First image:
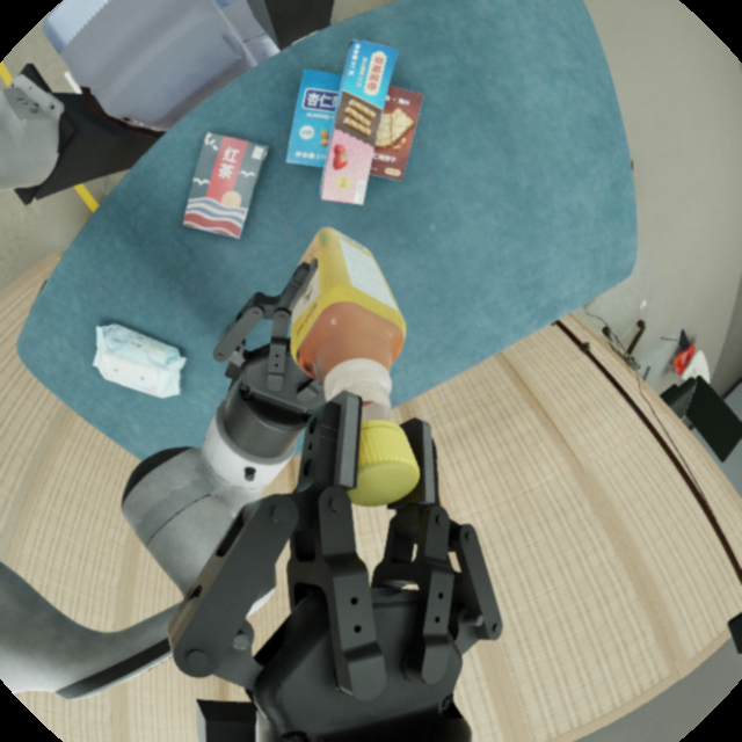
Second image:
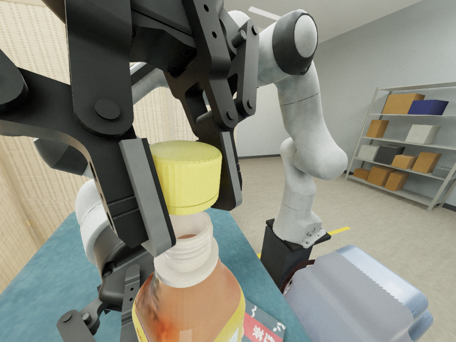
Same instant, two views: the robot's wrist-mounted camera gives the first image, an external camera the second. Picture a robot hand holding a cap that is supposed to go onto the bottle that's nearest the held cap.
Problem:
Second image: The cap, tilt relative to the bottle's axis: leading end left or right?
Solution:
Left
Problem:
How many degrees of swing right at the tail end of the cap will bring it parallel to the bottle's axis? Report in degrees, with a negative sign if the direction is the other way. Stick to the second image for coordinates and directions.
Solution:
-2.6
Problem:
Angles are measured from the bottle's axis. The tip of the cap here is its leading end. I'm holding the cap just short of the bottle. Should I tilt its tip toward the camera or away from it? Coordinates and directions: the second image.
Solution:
Toward the camera.
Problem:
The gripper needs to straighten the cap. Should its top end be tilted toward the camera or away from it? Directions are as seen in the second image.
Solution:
away
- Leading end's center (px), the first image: (369, 446)
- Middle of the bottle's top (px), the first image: (364, 418)
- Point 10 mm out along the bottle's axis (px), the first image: (367, 434)
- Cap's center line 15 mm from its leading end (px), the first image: (378, 473)
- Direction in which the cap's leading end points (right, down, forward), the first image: [-0.22, -0.56, 0.80]
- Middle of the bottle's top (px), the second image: (186, 222)
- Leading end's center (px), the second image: (184, 193)
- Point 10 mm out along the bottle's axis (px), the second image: (184, 205)
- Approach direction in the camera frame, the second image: [-0.05, 0.93, 0.36]
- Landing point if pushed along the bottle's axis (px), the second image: (186, 222)
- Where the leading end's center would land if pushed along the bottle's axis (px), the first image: (364, 417)
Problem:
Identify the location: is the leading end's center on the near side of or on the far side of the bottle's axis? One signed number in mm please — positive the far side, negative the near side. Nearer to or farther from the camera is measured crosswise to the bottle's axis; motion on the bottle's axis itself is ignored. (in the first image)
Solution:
0
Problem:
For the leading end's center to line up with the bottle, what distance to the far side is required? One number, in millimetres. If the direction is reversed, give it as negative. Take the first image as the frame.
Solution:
0
